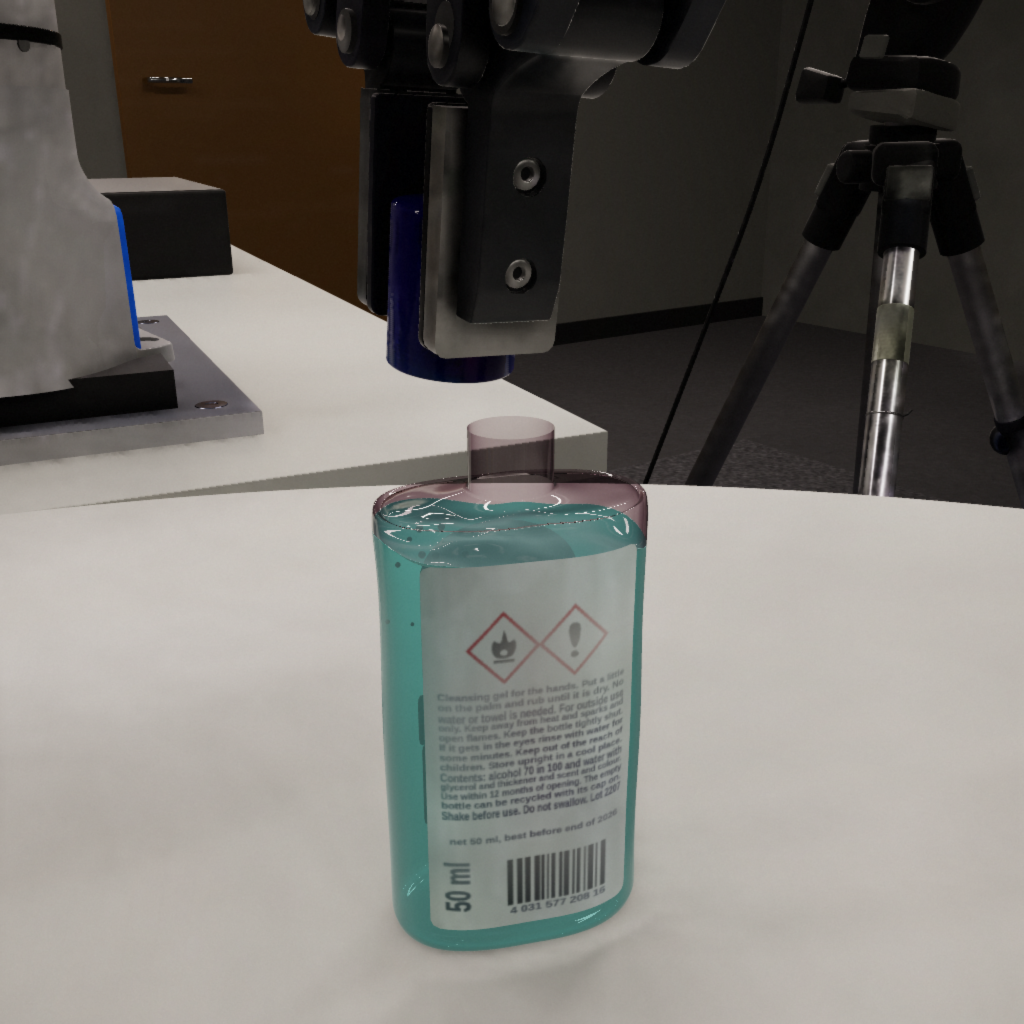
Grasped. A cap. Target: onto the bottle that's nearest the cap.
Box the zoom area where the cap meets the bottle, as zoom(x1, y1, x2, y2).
zoom(290, 240, 650, 600)
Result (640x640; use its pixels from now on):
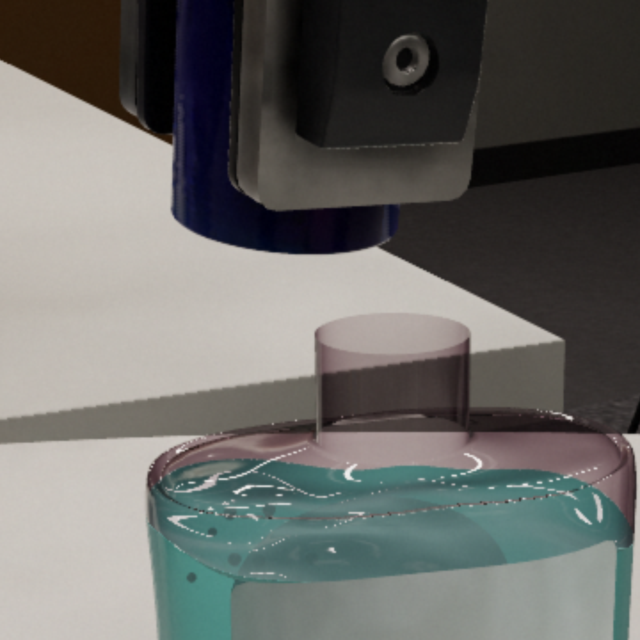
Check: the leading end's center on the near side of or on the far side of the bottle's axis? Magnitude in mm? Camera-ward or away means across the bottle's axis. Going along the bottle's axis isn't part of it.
6.7 mm to the far side
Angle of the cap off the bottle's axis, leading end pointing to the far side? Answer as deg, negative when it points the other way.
+5
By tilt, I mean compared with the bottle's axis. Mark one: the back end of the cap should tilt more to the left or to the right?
left
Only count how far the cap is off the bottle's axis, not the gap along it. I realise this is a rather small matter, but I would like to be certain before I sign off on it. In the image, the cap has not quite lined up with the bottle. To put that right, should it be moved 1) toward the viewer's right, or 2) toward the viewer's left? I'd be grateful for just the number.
1
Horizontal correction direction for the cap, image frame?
right
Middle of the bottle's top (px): [395, 436]
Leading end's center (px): [284, 219]
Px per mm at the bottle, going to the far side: 3.3
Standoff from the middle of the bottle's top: 20.3 mm
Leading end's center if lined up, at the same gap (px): [393, 233]
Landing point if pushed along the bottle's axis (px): [290, 417]
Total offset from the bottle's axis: 12.4 mm
